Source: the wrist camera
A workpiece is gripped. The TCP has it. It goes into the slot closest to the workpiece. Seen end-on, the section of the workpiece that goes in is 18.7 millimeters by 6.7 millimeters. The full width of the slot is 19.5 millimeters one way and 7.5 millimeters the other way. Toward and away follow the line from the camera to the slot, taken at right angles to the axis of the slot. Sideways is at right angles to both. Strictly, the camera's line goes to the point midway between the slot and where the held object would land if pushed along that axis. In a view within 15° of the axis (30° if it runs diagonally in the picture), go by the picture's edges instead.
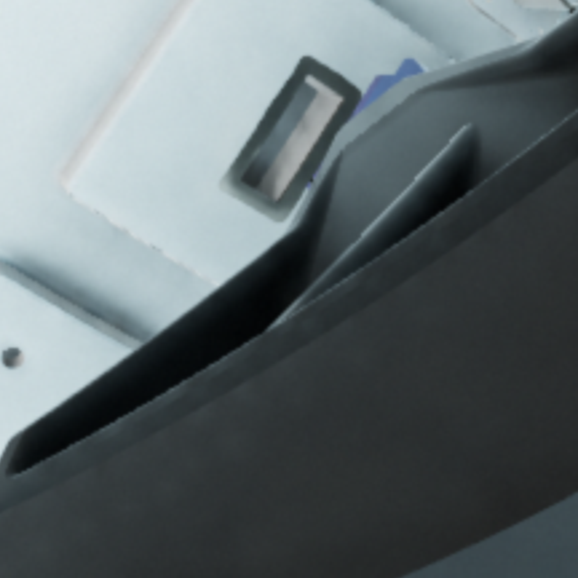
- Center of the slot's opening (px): [293, 139]
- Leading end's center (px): [360, 143]
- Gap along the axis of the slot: 17 mm
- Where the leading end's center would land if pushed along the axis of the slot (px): [312, 126]

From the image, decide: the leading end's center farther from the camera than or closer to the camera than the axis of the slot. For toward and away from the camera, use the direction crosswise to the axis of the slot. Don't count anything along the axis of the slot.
Farther

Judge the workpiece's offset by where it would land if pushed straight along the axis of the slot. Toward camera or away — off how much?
2 mm away from the camera.
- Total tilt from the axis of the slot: 6°
